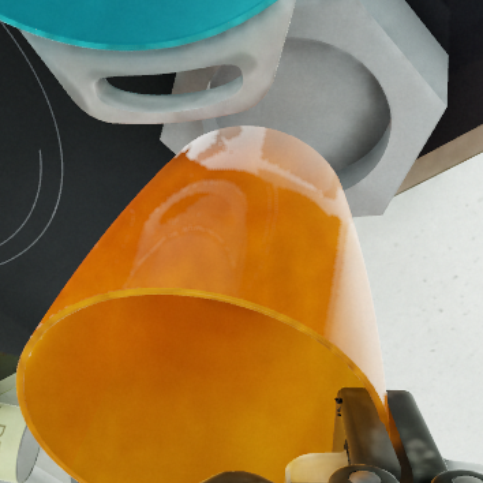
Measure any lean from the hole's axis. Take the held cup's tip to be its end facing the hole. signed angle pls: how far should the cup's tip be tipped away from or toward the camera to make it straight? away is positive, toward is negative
-5°
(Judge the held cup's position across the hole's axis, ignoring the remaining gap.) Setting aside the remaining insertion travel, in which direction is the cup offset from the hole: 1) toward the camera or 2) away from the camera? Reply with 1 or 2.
2
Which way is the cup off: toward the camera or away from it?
Away from the camera, 1.4 mm.
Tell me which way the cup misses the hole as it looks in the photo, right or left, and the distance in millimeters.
Left, 6.2 millimeters
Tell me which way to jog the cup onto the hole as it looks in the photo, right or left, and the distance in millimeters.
Right, 6.2 millimeters
